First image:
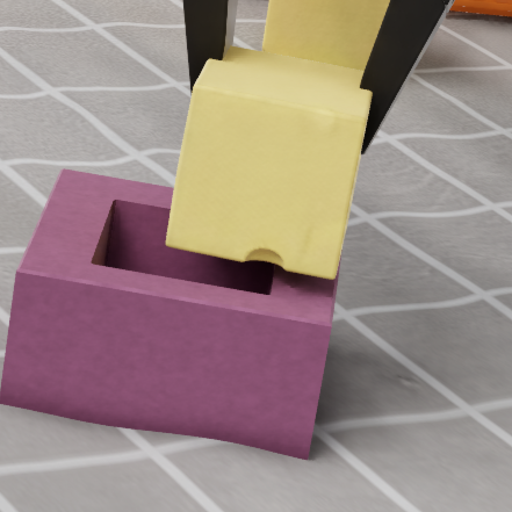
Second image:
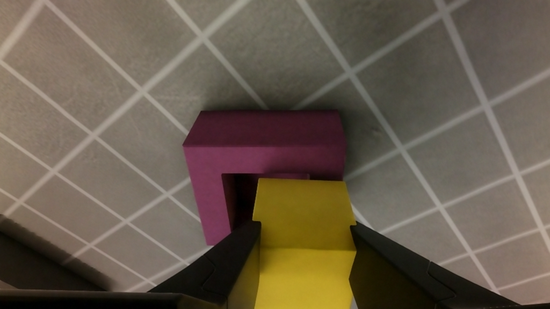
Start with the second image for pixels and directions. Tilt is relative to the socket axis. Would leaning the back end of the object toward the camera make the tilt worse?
Yes

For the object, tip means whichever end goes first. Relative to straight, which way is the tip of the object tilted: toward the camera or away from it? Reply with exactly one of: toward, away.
away

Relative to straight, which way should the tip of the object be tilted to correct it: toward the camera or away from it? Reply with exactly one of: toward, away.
toward

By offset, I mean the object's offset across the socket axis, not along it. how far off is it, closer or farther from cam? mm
closer, 1.2 mm

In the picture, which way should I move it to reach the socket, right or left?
left

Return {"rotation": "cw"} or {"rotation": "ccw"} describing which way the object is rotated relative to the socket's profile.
{"rotation": "cw"}

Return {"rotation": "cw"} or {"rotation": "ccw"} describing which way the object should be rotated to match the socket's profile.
{"rotation": "ccw"}
